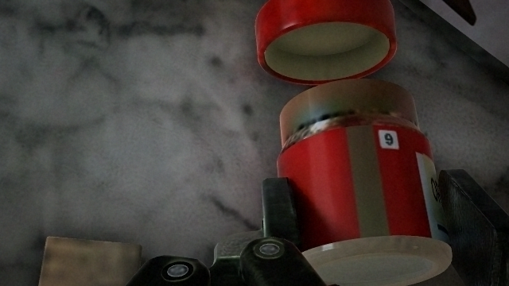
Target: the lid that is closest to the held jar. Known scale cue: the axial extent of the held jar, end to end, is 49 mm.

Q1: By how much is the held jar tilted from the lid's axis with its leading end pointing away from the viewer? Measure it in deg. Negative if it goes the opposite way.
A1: 6
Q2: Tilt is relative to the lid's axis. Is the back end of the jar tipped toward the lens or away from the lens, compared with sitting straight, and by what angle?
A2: Toward the lens, 6°
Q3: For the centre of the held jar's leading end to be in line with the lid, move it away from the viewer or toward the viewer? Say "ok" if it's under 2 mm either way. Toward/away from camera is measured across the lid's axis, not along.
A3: ok
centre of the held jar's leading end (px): (346, 114)
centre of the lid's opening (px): (326, 55)
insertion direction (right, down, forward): [-0.04, -0.94, 0.34]
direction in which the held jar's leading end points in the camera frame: [-0.06, -0.90, 0.44]
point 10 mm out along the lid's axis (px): (329, 84)
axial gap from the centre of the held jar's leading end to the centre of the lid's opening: 20.6 mm
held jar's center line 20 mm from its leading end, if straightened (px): (352, 177)
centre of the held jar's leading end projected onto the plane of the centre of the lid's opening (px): (340, 53)
